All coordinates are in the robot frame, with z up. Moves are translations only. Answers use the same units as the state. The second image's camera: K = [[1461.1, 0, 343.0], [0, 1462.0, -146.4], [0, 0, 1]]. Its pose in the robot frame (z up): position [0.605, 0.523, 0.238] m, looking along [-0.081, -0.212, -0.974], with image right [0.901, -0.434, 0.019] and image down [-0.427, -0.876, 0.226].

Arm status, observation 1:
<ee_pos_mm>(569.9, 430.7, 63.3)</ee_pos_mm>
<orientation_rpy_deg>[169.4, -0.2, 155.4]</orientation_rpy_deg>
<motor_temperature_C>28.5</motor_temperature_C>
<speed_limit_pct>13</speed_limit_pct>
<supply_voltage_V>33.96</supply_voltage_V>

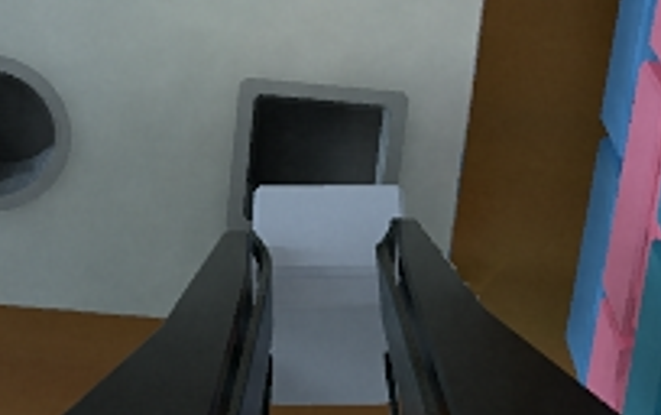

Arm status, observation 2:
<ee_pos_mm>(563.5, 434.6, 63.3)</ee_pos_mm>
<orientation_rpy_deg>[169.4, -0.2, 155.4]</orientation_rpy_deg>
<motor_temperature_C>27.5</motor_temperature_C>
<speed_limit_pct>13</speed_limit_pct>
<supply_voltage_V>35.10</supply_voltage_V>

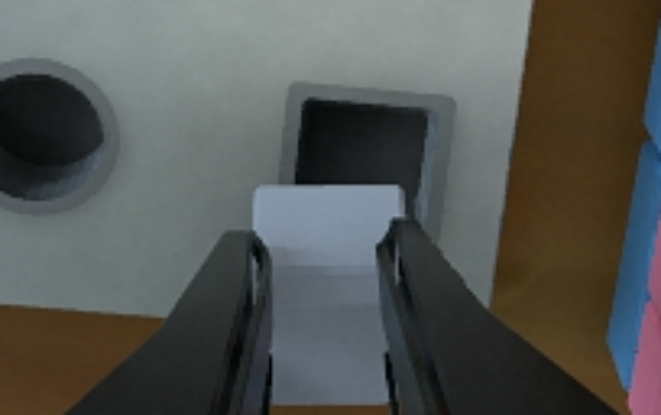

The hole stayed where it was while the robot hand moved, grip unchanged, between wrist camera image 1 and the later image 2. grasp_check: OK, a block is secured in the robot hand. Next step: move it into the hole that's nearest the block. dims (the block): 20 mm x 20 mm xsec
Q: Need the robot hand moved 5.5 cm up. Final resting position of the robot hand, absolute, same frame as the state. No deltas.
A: (563.5, 434.6, 118.3)
